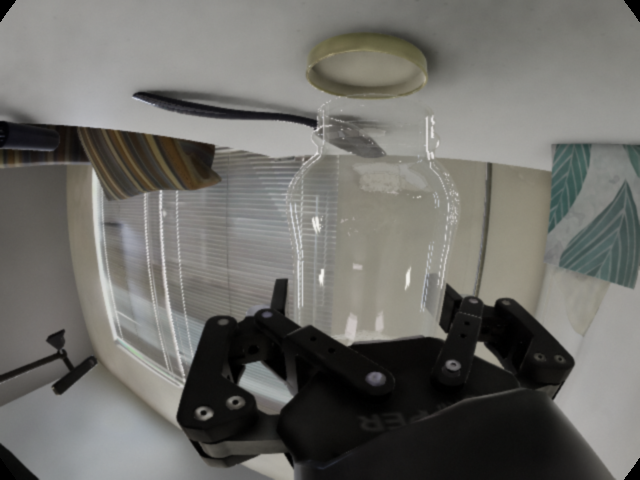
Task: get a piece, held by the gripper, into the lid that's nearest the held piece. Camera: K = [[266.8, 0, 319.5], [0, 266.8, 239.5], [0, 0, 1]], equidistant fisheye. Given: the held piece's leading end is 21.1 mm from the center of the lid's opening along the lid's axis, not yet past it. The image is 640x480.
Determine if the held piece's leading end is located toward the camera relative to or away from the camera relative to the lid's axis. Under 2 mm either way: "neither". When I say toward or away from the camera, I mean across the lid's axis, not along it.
toward

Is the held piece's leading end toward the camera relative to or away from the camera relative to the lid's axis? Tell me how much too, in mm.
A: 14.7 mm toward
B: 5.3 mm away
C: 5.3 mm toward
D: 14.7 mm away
C

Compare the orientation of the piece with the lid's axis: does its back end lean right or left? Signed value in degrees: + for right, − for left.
1

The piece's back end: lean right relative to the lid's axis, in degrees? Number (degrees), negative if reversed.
1

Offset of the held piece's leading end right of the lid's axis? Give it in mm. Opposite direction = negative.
4.7

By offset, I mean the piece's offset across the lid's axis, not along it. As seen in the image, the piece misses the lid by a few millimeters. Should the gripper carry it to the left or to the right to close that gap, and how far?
To the left, 4.7 mm

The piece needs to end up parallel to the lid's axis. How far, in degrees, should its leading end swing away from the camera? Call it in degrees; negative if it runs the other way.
1

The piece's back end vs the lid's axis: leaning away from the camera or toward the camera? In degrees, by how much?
1° away

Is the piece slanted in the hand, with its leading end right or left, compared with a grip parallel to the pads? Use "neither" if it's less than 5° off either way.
neither
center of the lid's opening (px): x=366, y=79
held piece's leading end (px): x=375, y=112
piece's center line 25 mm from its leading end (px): x=375, y=159
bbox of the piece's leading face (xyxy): [318, 92, 433, 125]
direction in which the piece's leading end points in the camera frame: [0.02, -0.98, -0.19]
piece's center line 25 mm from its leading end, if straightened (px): x=375, y=159
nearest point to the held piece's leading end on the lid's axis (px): x=366, y=114
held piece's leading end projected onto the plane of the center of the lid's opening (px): x=375, y=75
